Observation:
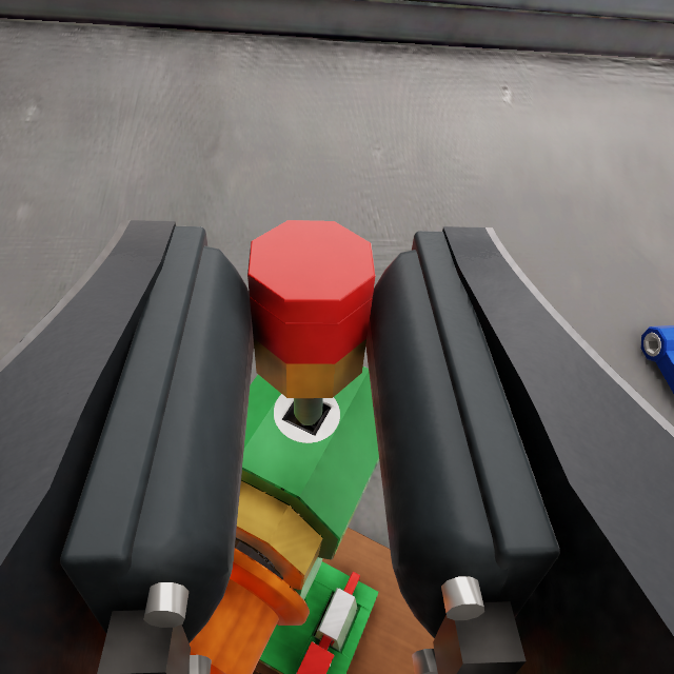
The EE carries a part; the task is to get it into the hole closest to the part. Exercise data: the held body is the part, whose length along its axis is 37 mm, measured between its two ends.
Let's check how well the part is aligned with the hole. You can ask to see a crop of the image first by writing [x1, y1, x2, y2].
[210, 260, 440, 490]
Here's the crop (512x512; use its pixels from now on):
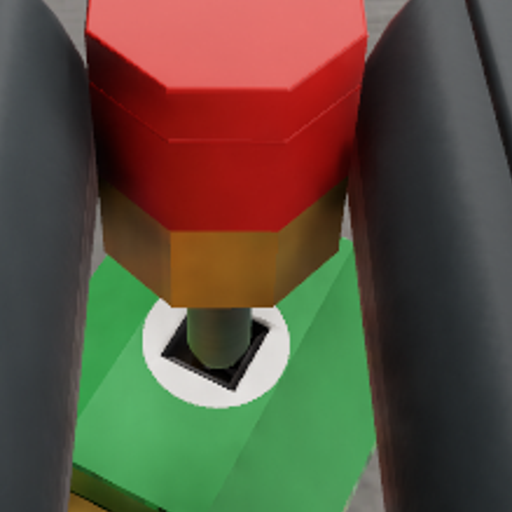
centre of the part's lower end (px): (218, 351)
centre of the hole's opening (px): (216, 340)
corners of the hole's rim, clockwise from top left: (201, 295), (267, 327), (232, 386), (165, 353)
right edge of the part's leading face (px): (246, 354)
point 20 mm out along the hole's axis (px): (235, 205)
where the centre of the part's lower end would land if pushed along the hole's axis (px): (212, 396)
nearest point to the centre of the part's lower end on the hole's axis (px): (223, 293)
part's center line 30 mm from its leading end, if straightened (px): (253, 106)
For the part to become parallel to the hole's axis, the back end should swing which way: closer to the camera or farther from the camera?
closer
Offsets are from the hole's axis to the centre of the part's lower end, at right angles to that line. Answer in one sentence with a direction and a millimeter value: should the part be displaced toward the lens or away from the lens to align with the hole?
It should be displaced 5.5 mm away from the lens.
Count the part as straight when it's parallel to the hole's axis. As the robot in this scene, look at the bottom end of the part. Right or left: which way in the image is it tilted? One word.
right
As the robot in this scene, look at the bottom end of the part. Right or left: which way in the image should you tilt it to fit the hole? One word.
left
